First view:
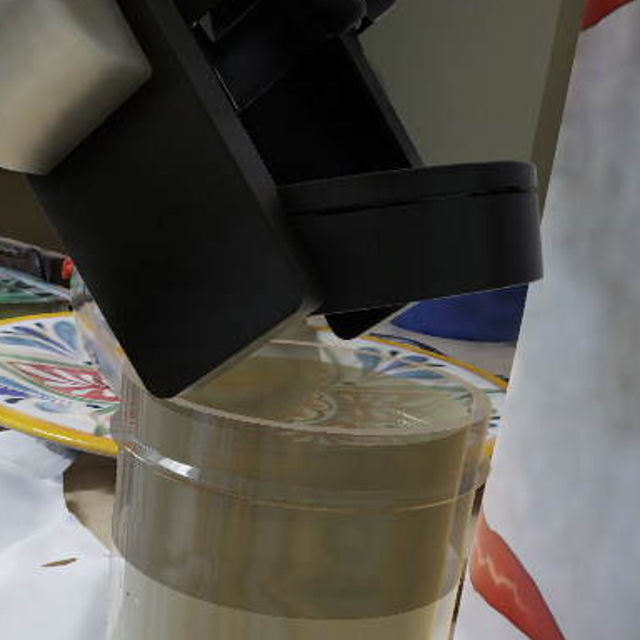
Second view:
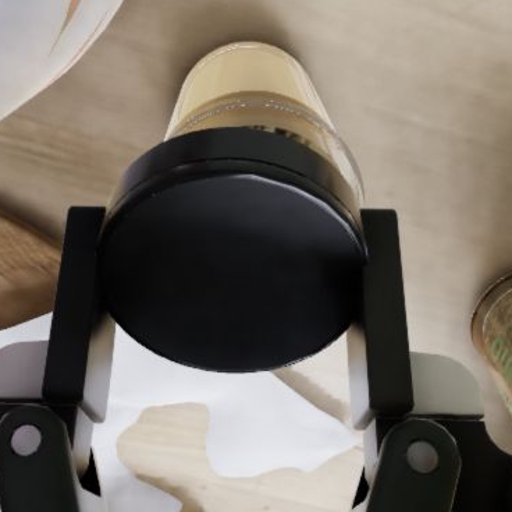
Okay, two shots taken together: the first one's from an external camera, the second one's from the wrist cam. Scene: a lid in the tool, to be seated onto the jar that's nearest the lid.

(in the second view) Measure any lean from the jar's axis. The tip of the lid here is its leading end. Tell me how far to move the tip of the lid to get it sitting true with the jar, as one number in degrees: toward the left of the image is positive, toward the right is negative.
2°

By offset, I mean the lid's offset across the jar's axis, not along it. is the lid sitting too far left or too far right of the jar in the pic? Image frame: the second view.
too far left

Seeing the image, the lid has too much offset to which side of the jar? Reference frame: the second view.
The left

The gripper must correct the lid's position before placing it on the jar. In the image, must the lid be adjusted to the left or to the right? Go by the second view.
To the right

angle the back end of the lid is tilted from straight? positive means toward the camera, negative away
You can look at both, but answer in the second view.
-15°
